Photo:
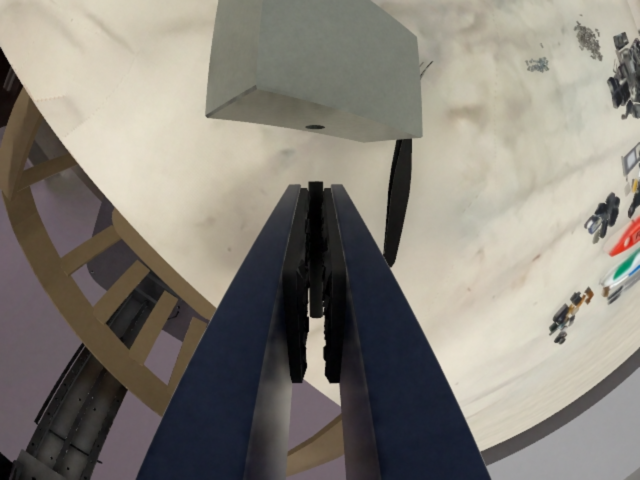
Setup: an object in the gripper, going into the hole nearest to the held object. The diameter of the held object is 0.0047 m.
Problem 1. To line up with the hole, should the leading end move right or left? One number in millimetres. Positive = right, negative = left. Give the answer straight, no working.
-0.4
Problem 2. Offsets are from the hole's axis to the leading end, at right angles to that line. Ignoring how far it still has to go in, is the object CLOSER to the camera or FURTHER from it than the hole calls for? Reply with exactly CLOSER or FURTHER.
FURTHER
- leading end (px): (315, 181)
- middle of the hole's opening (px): (315, 127)
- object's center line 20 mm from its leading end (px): (316, 244)
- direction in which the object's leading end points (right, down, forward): [0.00, -0.98, -0.17]
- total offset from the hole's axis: 8.3 mm
